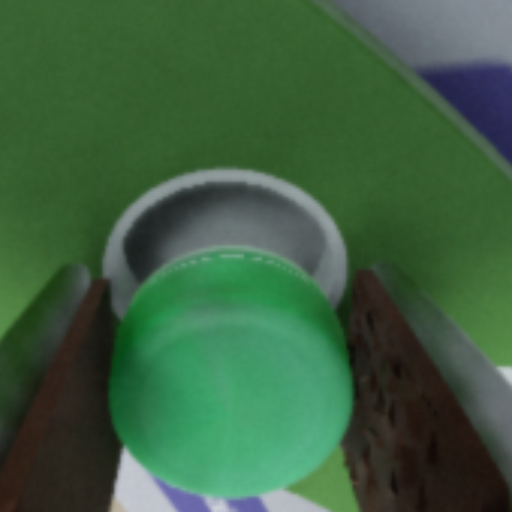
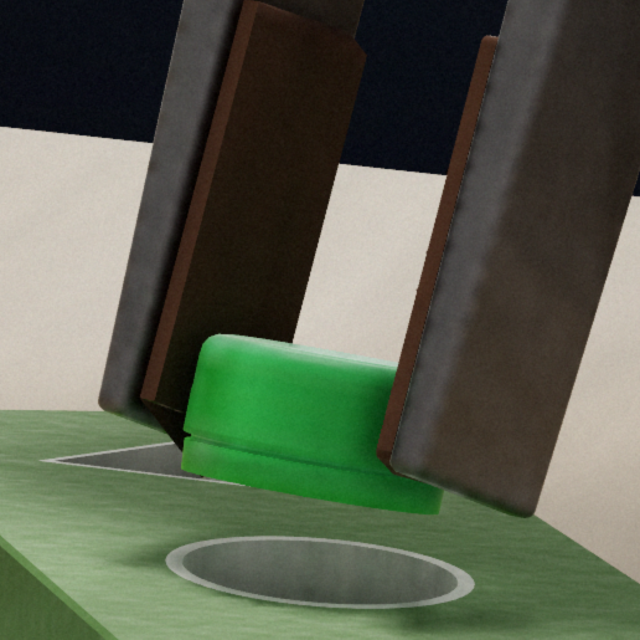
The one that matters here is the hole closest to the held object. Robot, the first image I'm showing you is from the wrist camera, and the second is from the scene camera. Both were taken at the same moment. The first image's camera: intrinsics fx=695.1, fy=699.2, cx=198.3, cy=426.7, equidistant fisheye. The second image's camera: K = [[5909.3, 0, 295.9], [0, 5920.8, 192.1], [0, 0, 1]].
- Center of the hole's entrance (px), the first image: (225, 278)
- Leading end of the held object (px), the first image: (229, 345)
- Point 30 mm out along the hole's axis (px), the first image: (230, 442)
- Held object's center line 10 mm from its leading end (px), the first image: (231, 388)
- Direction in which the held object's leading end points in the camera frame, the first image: [0.02, -0.62, 0.79]
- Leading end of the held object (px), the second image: (309, 491)
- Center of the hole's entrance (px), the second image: (320, 571)
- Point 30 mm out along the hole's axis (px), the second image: (341, 307)
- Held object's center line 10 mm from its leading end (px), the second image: (325, 401)
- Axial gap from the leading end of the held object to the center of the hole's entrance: 9.8 mm
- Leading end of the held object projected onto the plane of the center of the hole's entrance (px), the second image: (303, 577)
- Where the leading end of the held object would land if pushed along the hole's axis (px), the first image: (228, 300)

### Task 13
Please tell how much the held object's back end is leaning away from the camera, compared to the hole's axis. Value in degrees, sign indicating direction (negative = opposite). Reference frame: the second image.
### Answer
9

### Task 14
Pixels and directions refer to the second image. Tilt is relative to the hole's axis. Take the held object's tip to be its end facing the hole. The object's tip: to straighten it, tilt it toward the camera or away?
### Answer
Away, by 9°.

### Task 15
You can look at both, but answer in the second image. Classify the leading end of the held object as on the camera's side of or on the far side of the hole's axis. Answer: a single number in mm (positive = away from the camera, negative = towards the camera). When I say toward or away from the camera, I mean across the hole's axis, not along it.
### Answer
-3.5

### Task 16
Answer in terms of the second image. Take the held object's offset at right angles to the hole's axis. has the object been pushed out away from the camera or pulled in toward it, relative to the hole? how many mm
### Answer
pulled in toward the camera, 3.5 mm

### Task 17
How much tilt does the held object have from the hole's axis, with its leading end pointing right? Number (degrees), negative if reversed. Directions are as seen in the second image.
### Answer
-5

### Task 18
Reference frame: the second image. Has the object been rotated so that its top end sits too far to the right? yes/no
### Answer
yes

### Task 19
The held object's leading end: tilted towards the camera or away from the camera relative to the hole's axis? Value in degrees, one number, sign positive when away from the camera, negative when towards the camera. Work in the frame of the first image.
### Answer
11

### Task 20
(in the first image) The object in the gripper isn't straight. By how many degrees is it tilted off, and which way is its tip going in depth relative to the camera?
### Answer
11°, tip away from the camera
